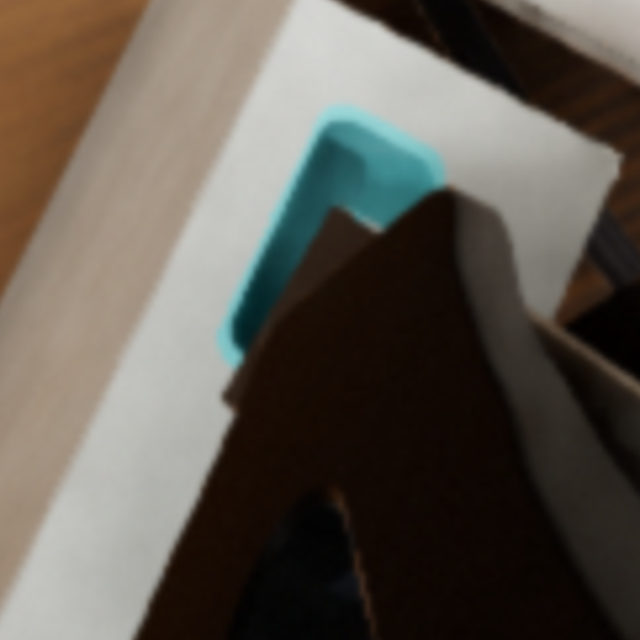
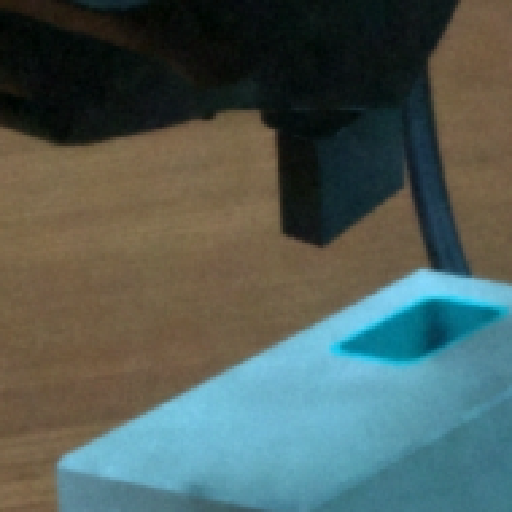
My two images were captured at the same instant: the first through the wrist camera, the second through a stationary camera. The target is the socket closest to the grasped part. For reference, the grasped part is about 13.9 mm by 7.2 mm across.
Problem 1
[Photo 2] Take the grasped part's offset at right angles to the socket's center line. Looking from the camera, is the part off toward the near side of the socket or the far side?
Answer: Near side

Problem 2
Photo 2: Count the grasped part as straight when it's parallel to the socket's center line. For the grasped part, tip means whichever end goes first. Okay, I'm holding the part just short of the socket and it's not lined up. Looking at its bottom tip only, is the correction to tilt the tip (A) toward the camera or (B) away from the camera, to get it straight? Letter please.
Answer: A

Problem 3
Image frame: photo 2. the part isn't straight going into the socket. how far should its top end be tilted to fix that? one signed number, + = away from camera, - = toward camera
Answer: +12°

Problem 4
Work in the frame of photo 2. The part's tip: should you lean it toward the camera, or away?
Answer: toward

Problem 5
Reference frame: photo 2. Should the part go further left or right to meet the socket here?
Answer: right

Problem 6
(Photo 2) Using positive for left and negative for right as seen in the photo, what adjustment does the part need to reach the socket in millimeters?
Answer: -6.0 mm

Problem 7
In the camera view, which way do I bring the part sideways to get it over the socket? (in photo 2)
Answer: To the right
